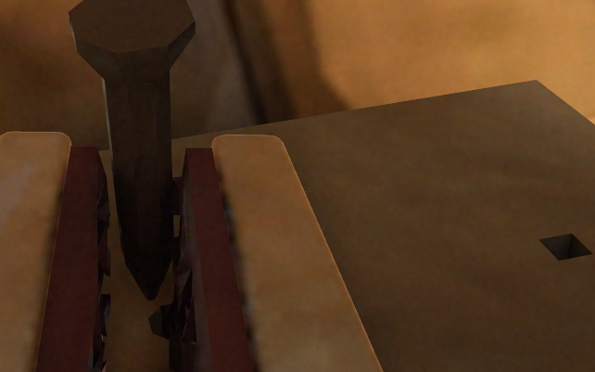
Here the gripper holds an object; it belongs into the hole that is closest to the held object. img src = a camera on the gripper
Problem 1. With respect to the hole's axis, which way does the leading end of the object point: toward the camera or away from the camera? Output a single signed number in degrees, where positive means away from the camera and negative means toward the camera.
10
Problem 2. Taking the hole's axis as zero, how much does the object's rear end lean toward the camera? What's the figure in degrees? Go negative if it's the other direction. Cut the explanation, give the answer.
10
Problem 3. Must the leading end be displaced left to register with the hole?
no
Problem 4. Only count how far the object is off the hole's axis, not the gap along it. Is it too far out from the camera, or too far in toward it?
Too far in toward the camera, 1 mm.
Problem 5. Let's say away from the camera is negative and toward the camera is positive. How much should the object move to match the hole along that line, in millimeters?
-1 mm
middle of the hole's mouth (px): (177, 320)
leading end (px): (150, 296)
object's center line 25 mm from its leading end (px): (133, 50)
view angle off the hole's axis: 49°
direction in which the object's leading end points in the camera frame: [0.04, 0.73, 0.68]
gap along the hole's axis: 4 mm
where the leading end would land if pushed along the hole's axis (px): (153, 328)
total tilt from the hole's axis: 10°
